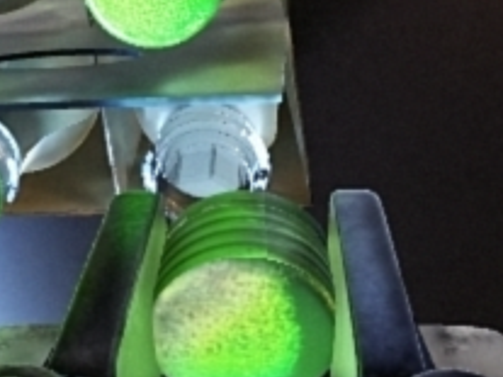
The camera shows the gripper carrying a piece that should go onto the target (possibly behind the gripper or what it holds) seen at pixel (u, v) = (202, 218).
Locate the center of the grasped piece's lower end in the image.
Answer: [244, 265]

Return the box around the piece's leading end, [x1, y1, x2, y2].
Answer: [157, 188, 330, 333]

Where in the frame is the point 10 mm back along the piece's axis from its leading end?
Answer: [244, 306]

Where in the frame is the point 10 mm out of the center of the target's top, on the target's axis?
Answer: [200, 245]

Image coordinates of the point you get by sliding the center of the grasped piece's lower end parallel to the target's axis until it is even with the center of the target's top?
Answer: [241, 159]

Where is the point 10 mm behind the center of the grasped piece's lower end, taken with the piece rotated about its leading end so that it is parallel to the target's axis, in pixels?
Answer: [245, 308]

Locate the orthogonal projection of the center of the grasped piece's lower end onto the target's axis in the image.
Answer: [194, 333]

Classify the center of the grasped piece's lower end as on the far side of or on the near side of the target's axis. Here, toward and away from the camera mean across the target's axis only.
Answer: Near side

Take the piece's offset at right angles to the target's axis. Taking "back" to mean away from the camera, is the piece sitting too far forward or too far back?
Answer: too far forward

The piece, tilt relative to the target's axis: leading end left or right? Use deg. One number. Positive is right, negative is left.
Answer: 0.9

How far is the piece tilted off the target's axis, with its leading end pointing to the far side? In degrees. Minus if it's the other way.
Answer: 1.9
